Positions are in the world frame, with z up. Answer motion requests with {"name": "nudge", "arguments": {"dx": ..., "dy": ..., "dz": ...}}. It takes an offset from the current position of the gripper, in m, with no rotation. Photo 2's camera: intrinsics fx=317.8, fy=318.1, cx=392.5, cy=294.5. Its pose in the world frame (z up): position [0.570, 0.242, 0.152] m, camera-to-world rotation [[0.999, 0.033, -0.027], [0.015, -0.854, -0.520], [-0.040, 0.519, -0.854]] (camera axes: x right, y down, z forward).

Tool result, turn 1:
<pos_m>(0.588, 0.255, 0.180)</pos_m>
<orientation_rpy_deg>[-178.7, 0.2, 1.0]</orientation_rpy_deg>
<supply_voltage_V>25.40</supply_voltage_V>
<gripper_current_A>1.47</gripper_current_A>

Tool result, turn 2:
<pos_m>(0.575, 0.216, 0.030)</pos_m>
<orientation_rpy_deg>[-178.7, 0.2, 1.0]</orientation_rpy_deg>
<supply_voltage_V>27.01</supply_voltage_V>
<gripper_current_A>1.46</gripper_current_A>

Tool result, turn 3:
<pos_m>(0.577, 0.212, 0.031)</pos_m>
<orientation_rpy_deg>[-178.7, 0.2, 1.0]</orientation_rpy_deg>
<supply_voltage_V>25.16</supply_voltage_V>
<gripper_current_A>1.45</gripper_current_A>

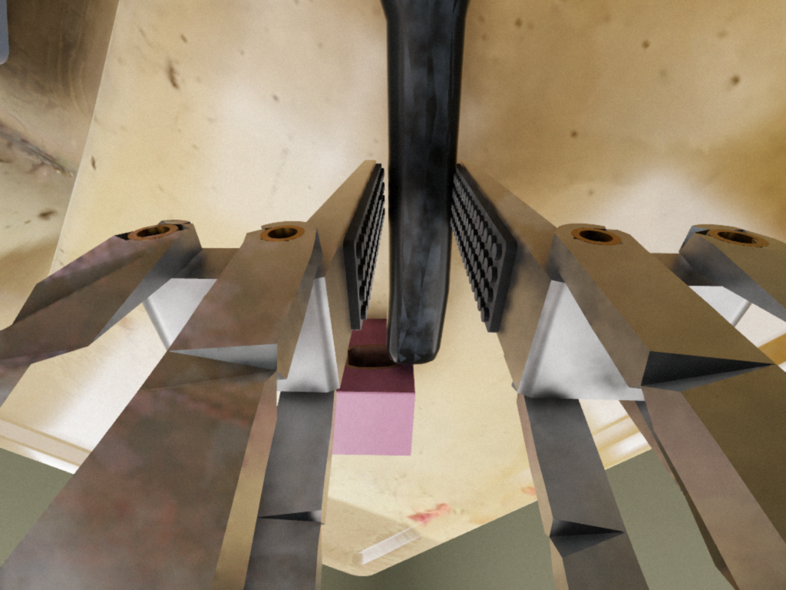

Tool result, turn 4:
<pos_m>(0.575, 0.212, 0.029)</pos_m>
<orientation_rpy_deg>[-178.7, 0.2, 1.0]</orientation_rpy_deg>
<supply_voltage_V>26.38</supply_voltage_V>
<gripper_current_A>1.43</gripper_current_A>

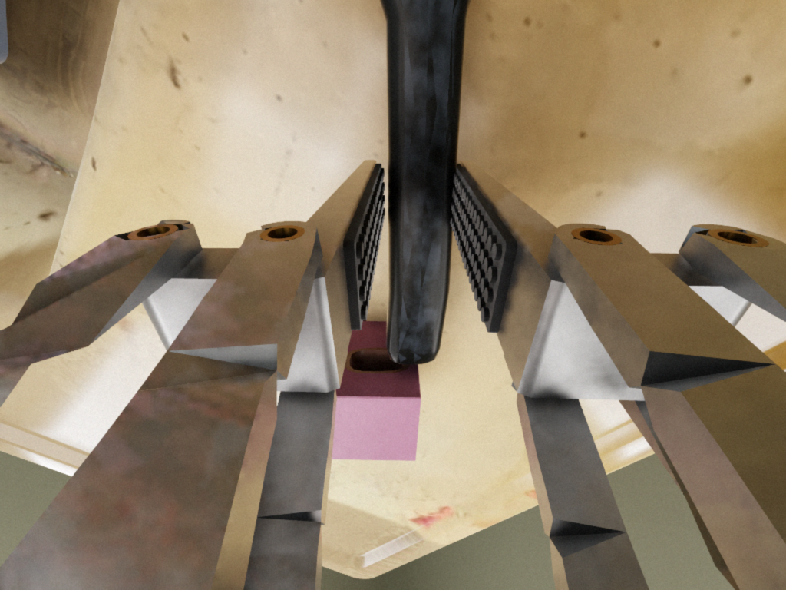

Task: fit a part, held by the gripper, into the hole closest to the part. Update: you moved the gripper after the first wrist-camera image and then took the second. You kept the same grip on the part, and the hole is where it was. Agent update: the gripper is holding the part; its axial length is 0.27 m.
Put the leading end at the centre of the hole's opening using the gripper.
{"name": "nudge", "arguments": {"dx": -0.017, "dy": -0.002, "dz": 0.000}}
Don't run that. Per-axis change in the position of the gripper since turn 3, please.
(-0.002, 0.000, -0.002)
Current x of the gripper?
0.575
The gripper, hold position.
{"name": "nudge", "arguments": {"dx": 0.000, "dy": 0.000, "dz": 0.000}}
